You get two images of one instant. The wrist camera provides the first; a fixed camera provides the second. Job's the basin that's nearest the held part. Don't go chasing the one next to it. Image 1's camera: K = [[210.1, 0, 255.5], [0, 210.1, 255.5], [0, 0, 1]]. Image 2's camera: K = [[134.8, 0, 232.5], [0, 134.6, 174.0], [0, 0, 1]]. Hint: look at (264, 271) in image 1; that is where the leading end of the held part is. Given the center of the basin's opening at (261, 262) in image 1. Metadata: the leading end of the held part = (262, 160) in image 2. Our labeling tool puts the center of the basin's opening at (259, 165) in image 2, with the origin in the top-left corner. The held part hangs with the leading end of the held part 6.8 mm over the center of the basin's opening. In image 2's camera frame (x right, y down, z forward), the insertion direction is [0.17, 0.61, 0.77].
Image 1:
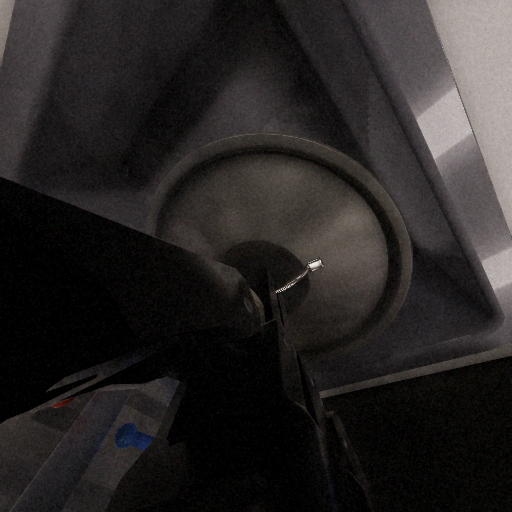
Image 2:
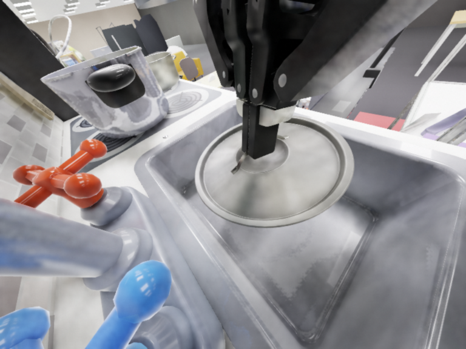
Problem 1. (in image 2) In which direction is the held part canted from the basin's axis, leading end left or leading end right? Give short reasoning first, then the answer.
Leading end at (262, 160)
10 mm back along its center line: (260, 152)
If it were straight, that would be at (262, 152)
The difference has a component of 1.3 px left
At about 1.23 px/mm, that's 1.3 / 1.23 = 1.1 mm
Its tail end leans asin(1.1 / 10) = 6° that way, so its leading end points right
Final answer: right

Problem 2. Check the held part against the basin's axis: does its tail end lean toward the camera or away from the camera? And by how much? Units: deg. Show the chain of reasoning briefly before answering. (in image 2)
If it were straight, the held part would be seen about 43° from end-on
It's seen about 45° from end-on
Its tail end leans 45 - 43 = 2° away from the camera, so its leading end points toward the camera
Final answer: away, 2°

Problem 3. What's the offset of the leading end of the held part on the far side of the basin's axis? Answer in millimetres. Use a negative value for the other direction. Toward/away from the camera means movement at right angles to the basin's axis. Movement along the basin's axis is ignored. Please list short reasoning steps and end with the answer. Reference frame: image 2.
Image 2: leading end at (262, 160), basin at (259, 165)
Image 1: leading end at (264, 271), basin at (261, 262)
Let g be the gap along the axis, d the offset away from image 2's camera, and s the offset to the right in image 2
s ≈ 2.3 mm
In image 2 it looks 4.1 mm out along the axis: 0.66 g + 0.75 d - 0.01 s = 4.1
In image 1 it looks 4.2 mm out along the axis: 0.57 g - 0.82 d - 0.01 s = 4.2
Solving: g = 6.8 mm, d = -0.5 mm
Final answer: -0.5
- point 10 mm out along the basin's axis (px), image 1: (259, 273)
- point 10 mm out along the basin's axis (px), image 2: (259, 157)
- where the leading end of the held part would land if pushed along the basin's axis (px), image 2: (262, 165)
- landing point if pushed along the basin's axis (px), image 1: (265, 263)
